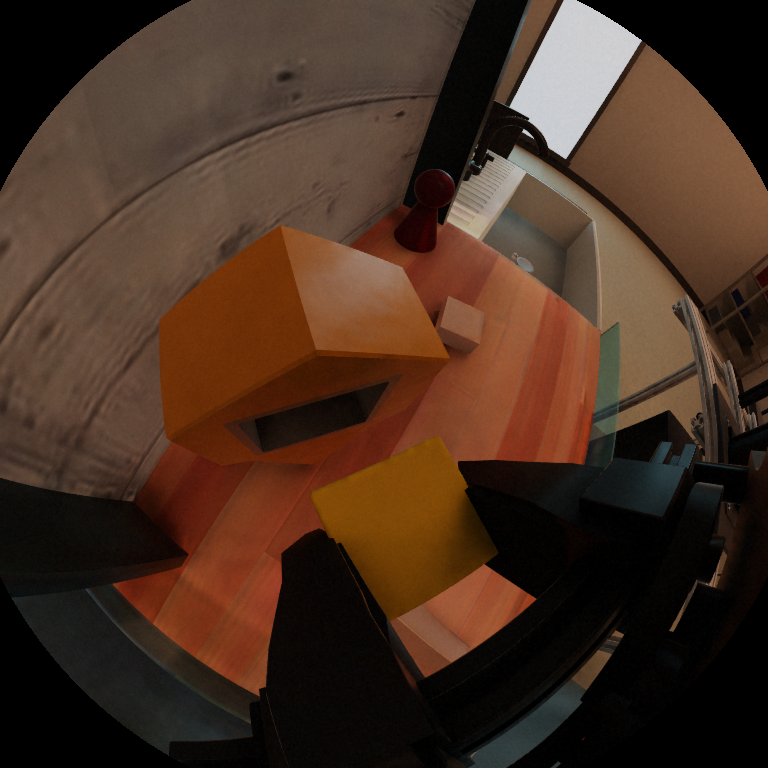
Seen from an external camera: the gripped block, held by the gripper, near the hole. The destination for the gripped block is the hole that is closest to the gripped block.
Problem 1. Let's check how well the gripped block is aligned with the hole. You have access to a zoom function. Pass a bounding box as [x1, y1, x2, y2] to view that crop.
[180, 320, 540, 680]
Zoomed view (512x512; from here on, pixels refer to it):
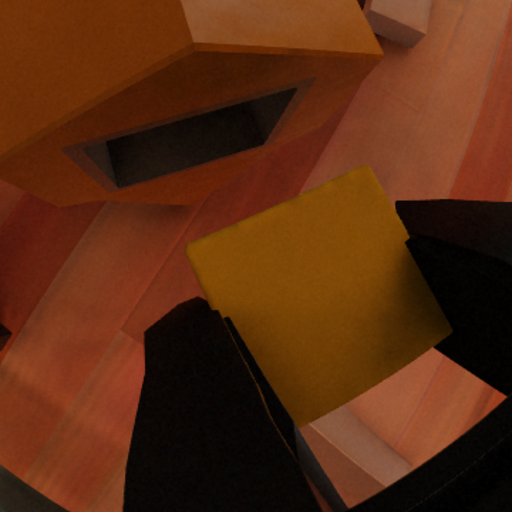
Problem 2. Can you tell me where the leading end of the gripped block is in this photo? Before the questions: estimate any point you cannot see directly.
(268, 222)
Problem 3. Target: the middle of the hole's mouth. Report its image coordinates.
(192, 146)
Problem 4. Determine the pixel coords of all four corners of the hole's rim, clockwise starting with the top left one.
(80, 148), (299, 86), (263, 144), (119, 188)
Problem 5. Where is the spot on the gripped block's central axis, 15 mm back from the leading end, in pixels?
(309, 301)
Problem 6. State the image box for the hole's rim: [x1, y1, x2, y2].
[80, 86, 299, 188]
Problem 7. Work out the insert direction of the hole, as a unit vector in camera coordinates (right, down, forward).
[-0.36, -0.89, 0.29]
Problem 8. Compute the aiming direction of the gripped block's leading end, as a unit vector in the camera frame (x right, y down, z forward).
[-0.45, -0.81, 0.37]
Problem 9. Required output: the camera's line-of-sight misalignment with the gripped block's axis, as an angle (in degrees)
83
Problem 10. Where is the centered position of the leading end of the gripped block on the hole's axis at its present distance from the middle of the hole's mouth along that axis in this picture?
(224, 238)
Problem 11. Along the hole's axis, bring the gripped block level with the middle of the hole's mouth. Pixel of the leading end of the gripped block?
(233, 128)
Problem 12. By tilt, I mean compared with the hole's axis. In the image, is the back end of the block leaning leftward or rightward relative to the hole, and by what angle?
Rightward, 5°
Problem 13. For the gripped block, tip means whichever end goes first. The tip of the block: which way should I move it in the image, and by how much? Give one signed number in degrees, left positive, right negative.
-5°
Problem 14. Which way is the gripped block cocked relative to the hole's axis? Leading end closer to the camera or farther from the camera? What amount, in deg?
6° farther
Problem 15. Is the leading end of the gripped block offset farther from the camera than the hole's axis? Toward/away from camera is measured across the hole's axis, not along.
No
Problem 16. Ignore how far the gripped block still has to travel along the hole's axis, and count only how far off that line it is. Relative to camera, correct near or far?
Far
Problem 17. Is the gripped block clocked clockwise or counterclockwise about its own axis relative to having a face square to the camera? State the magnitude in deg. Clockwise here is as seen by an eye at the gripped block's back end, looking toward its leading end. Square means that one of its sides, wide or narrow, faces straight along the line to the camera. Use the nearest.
11° clockwise
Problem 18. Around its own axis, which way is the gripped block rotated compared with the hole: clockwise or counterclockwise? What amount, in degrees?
0°
